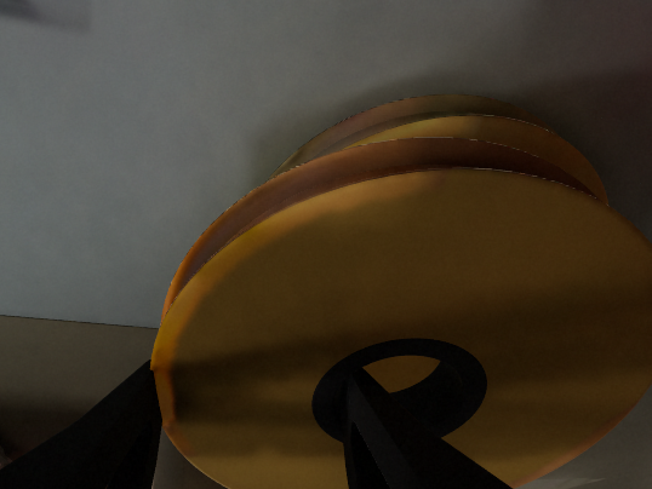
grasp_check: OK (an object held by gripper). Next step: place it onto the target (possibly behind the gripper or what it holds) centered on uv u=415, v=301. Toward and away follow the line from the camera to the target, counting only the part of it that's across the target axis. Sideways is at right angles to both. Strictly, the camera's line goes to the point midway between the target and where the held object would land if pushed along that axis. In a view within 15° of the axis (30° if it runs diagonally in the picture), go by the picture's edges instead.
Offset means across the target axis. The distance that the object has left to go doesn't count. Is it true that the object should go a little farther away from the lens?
Yes
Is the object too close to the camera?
Yes.
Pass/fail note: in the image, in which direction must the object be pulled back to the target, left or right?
Right
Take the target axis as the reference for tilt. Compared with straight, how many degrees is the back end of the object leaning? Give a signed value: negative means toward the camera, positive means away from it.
-6.6°
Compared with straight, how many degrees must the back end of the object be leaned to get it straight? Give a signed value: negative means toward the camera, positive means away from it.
+6.6°
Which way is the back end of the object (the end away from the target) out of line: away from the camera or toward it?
Toward it
